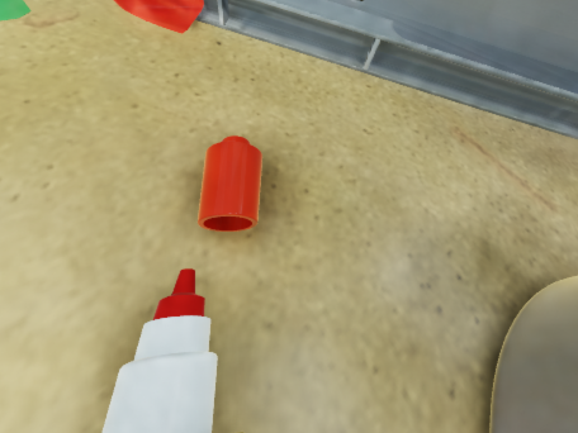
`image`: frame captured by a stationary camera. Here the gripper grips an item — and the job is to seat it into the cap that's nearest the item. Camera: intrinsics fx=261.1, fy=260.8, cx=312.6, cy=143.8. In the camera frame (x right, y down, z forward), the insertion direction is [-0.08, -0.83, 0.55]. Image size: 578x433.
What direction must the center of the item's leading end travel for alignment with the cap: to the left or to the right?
right

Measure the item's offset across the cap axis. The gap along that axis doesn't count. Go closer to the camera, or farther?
Farther.

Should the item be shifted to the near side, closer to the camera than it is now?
No

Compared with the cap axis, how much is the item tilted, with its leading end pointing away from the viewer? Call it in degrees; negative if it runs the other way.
+8.6
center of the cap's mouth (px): [228, 223]
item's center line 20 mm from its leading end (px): [167, 389]
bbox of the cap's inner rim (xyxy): [203, 216, 252, 230]
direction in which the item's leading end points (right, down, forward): [-0.13, -0.74, 0.66]

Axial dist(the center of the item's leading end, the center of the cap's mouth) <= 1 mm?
no
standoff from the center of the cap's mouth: 13 mm
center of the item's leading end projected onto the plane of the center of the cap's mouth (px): [196, 215]
